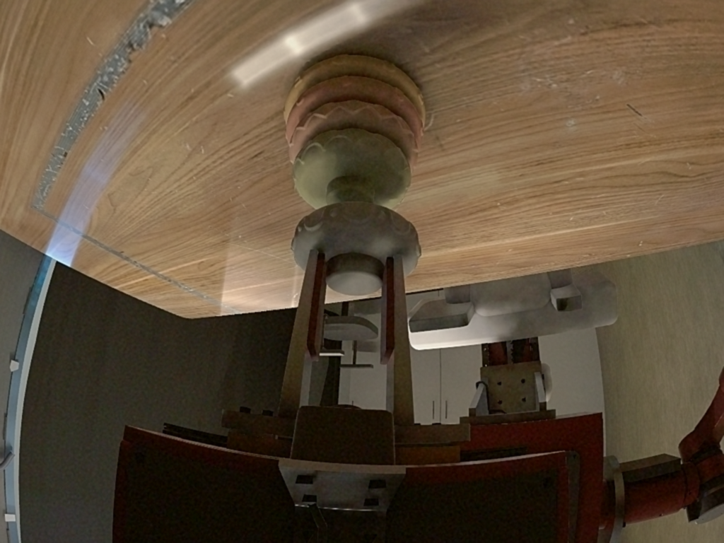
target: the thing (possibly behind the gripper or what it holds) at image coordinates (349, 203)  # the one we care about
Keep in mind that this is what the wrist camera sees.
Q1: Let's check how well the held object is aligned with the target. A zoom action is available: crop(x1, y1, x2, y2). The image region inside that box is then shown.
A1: crop(280, 140, 440, 300)
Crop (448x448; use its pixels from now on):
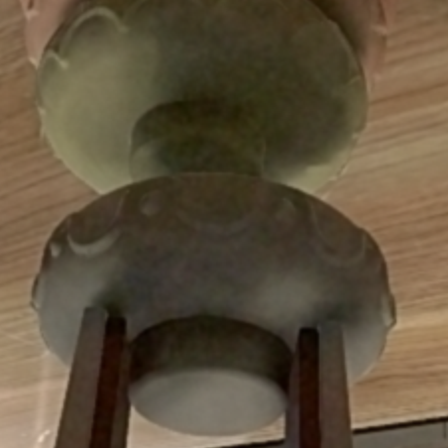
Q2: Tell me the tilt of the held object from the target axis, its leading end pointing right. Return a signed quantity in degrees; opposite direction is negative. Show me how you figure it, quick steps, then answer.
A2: Leading end at [215, 269]
20 mm back along its center line: [209, 369]
If it were straight, that would be at [209, 373]
The difference has a component of 0.1 px right
At about 6.1 px/mm, that's 0.1 / 6.1 = 0.0 mm
Its back end leans asin(0.0 / 20) = 0° that way
Answer: 0
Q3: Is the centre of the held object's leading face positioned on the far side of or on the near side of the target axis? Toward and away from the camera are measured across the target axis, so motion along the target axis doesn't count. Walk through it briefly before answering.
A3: Leading end at [215, 269], target at [194, 179]
Gap along the axis ≈ 22.6 mm
Pushed straight on, it lands at [222, 165]
Its miss has a component of 15.2 px to the near side
Scale that way ≈ 3.14 px/mm
Offset = 15.2 / 3.14 = 4.8 mm
Answer: Near side
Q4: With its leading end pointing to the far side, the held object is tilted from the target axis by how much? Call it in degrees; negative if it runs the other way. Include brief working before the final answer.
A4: If it were straight, the held object would be seen about 59° from end-on
It's seen about 55° from end-on
Its back end leans 59 - 55 = 4° to the near side, so its leading end points to the far side
Answer: +4
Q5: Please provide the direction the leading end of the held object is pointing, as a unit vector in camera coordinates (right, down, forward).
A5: [0.04, -0.88, 0.48]
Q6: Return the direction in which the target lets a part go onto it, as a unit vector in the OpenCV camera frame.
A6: [0.05, -0.91, 0.42]
